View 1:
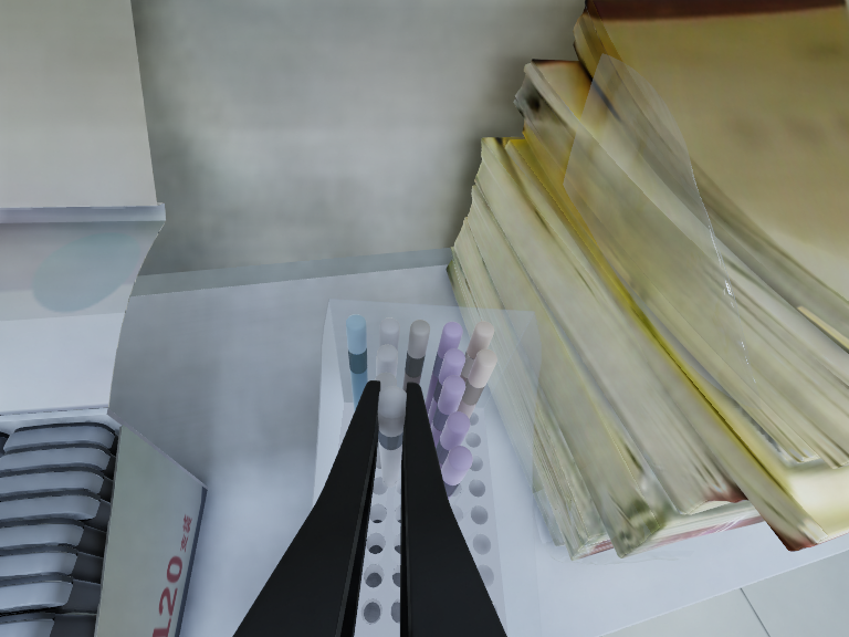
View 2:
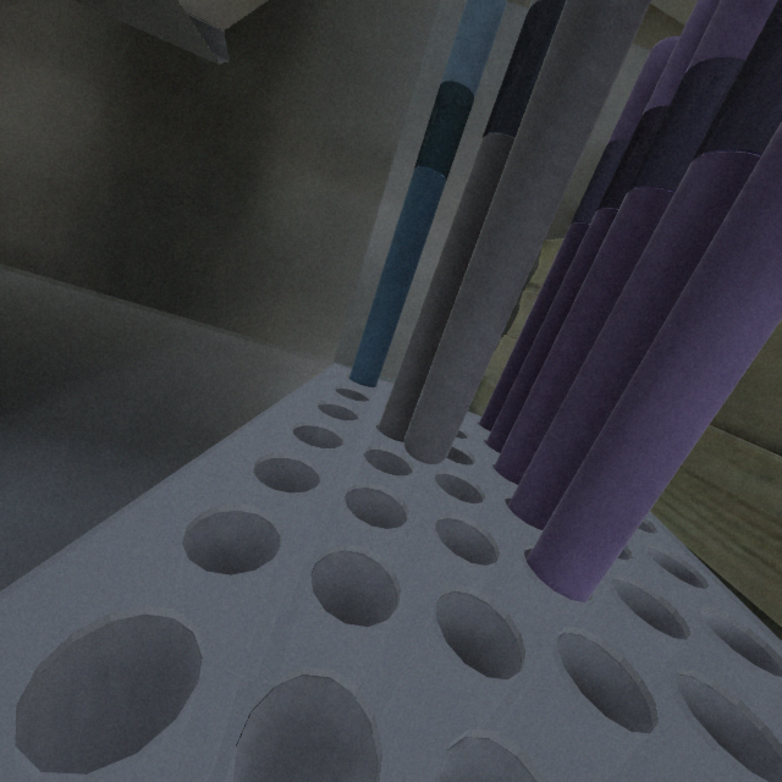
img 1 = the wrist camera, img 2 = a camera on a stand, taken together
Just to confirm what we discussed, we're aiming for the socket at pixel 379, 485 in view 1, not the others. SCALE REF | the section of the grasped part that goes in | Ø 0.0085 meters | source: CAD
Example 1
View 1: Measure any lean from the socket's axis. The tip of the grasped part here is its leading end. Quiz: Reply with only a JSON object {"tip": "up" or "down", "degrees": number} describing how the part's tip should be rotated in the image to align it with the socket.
{"tip": "down", "degrees": 8}
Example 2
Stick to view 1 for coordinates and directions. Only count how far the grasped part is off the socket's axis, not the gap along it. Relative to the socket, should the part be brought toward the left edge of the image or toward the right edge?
It should be brought toward the left edge.
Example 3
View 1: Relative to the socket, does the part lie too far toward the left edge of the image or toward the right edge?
It lies too far toward the right edge.
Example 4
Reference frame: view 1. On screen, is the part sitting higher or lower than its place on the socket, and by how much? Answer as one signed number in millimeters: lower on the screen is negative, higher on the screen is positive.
+3 mm
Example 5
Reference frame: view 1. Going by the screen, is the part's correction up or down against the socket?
The correction is down on the screen.
